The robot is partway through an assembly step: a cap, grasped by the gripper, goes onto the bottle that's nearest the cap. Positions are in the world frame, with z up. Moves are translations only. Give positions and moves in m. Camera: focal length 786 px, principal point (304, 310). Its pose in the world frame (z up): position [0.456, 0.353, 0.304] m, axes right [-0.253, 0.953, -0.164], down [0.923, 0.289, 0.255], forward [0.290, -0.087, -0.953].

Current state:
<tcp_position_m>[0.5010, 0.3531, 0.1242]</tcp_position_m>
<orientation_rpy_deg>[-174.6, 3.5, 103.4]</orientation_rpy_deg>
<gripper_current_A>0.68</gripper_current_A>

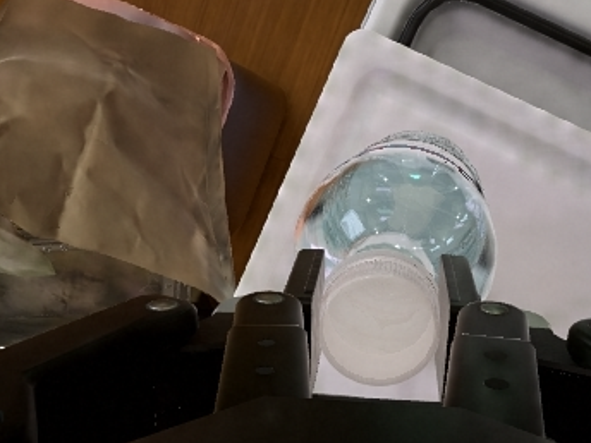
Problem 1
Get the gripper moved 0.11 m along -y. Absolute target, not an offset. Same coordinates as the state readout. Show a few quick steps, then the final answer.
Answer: Now at [0.5010, 0.3531, 0.1242]
Move by [0.0000, -0.1100, 0.0000]
x: 0.5010 + 0.0000 = 0.5010
y: 0.3531 - 0.1100 = 0.2431
z: 0.1242 + 0.0000 = 0.1242
Final answer: [0.5010, 0.2431, 0.1242]
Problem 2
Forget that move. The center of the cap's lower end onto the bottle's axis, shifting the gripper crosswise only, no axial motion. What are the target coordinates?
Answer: [0.5010, 0.3529, 0.1242]
